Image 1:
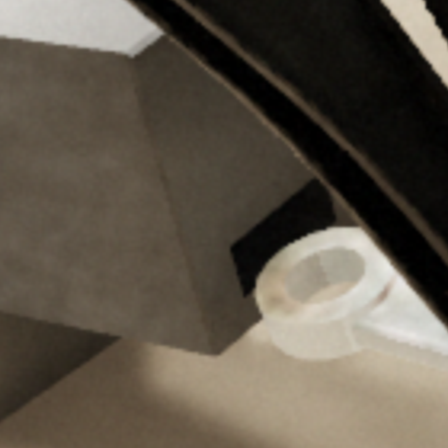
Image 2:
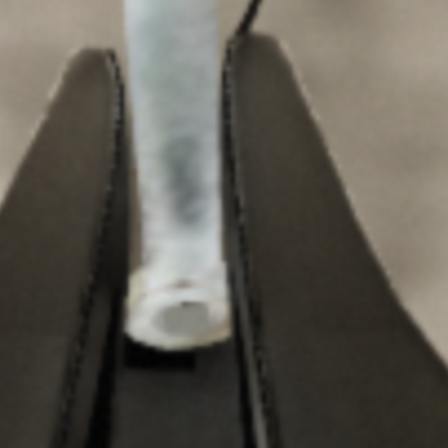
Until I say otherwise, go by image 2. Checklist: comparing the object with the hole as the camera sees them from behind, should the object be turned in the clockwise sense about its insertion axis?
Yes
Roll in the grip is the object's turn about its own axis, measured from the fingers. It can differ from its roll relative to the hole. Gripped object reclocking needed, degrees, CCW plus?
-8°
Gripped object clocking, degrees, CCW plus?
+8°
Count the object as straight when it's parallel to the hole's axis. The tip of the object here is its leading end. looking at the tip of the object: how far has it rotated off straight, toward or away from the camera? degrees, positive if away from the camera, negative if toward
-3°
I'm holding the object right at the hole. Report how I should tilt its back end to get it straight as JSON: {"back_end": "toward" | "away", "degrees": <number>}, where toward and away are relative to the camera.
{"back_end": "toward", "degrees": 3}
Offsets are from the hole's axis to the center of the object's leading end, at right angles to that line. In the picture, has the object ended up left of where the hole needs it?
No
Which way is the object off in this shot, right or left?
It's off to the right.
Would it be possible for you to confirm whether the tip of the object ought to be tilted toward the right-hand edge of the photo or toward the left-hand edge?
It ought to be tilted toward the right-hand edge.
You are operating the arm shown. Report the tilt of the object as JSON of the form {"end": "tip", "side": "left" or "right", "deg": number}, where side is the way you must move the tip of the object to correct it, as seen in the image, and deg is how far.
{"end": "tip", "side": "right", "deg": 2}
